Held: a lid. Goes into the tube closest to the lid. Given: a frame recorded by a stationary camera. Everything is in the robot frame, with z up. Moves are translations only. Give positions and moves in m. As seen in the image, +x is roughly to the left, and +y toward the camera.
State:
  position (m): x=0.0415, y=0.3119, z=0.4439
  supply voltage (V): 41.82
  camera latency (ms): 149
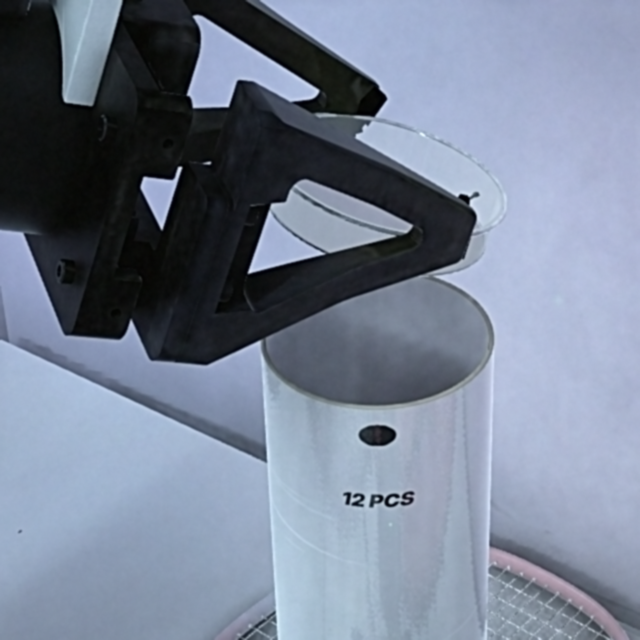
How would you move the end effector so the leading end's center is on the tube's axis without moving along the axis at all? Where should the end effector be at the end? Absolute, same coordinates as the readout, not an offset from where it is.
x=0.0416, y=0.3110, z=0.4439
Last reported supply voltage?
41.82 V
